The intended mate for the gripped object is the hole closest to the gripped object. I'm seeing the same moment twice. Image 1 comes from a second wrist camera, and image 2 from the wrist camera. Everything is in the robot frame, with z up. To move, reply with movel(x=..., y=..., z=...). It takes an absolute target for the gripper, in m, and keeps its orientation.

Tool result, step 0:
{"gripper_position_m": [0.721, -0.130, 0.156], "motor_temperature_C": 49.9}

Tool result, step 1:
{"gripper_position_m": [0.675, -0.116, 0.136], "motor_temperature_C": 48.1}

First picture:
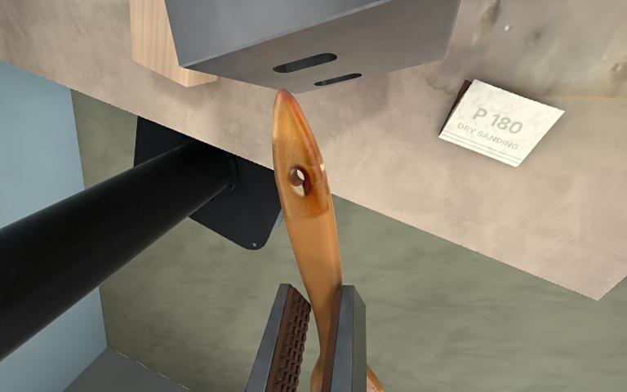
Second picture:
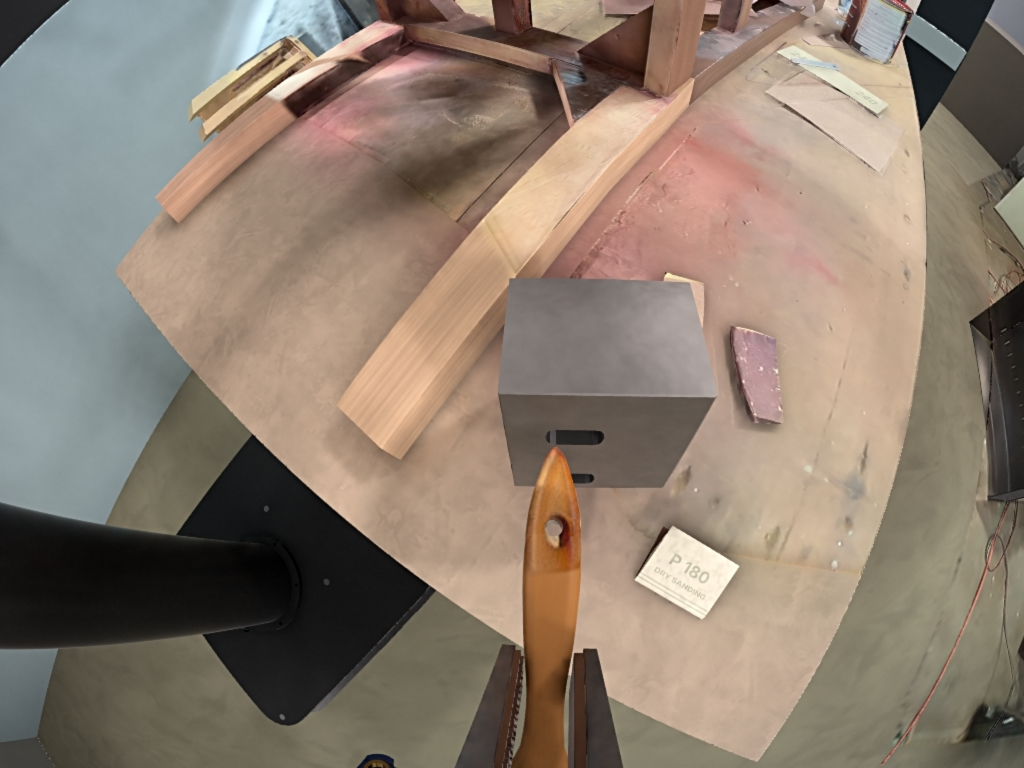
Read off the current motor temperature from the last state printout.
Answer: 48.1 C
